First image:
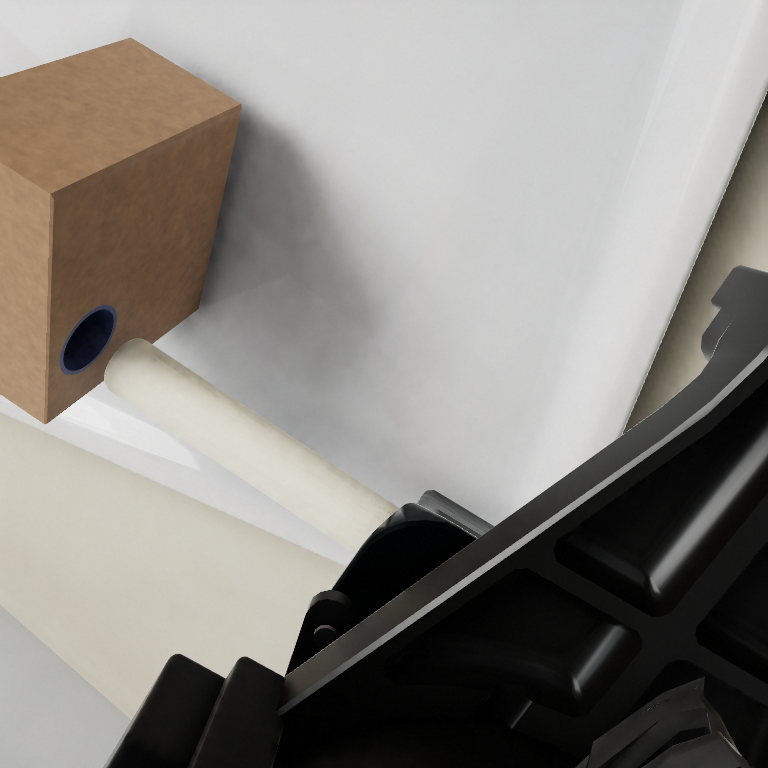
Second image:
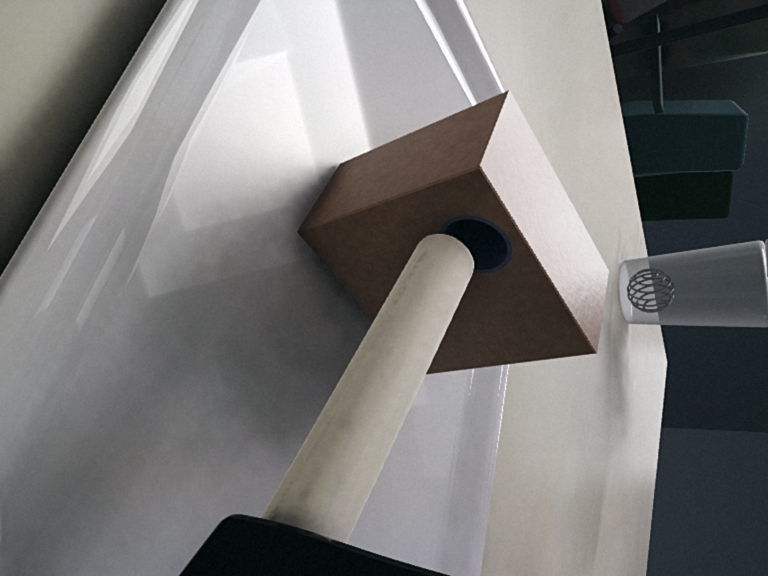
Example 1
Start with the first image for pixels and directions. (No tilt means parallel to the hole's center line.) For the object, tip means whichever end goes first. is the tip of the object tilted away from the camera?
no
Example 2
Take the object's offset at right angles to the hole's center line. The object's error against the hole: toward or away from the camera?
Away
